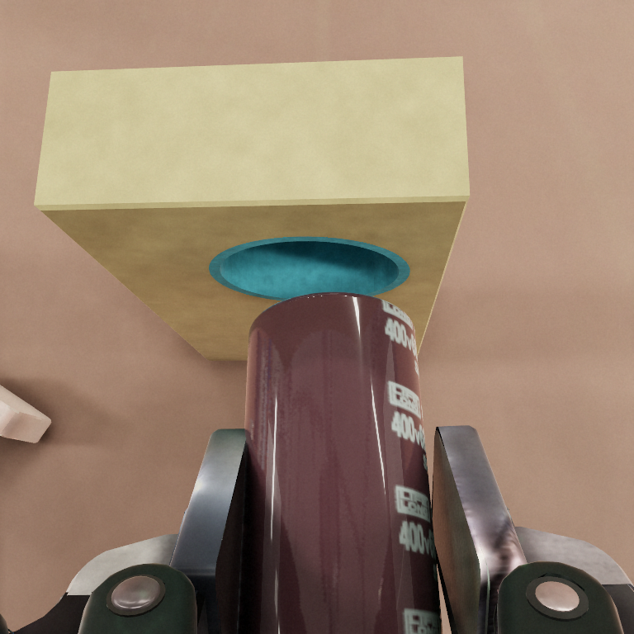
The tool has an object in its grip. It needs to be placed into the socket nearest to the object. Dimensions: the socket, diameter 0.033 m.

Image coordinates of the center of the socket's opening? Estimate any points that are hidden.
(309, 274)
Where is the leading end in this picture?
(331, 332)
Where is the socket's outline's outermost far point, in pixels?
(310, 299)
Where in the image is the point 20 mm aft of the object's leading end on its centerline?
(334, 436)
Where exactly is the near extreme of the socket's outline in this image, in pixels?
(308, 241)
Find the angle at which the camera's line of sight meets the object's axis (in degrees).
62
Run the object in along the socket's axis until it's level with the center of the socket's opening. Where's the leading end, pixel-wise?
(331, 277)
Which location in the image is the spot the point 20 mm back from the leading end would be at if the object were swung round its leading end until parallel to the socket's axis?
(330, 442)
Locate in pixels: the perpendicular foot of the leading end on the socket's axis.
(308, 329)
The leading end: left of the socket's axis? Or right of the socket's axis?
right
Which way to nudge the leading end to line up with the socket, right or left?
left
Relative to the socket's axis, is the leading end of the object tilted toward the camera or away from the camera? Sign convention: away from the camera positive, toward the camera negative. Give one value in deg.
14
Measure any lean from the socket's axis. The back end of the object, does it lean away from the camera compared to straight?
No
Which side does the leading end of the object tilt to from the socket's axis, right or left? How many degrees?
1° left
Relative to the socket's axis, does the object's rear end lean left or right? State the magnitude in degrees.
1° right
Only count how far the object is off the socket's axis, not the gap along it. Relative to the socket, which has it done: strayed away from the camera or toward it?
away
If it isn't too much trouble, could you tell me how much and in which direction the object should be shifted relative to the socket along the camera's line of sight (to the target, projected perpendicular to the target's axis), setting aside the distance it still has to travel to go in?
1.6 mm toward the camera
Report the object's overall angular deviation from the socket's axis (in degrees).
14
